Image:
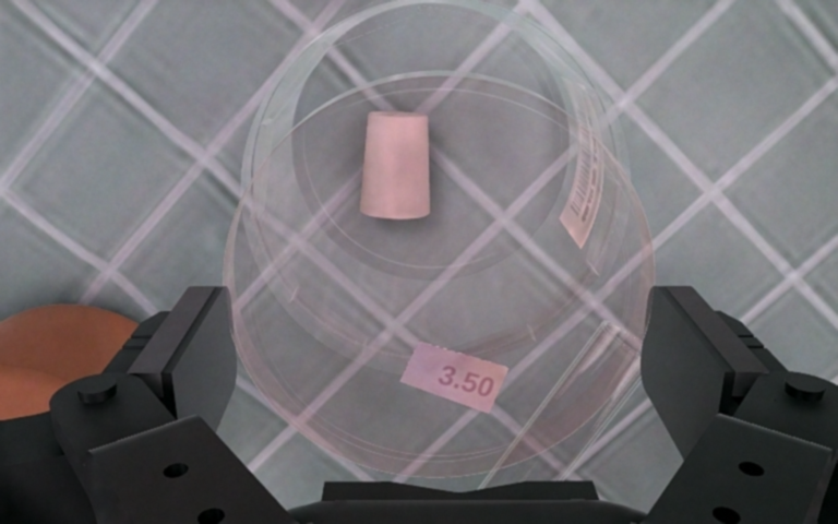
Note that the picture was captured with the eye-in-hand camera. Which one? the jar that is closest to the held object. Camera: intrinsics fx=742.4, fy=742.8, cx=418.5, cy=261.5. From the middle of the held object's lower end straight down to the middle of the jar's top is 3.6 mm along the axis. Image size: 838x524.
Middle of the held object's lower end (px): [437, 279]
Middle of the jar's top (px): [435, 203]
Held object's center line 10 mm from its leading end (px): [439, 298]
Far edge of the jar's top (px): [452, 370]
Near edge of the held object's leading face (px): [416, 71]
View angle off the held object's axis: 22°
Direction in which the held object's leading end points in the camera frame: [-0.01, -0.35, 0.94]
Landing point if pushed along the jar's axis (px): [437, 273]
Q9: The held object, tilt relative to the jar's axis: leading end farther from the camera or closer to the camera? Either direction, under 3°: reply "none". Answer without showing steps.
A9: none
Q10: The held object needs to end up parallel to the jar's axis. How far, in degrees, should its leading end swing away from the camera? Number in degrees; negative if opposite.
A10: 1
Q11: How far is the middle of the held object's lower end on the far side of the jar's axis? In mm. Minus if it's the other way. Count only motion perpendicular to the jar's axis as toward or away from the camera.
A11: 14.9
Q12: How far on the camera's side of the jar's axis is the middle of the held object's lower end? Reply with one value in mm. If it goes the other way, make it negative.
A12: -14.9
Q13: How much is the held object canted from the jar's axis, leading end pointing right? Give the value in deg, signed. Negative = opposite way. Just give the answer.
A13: 0
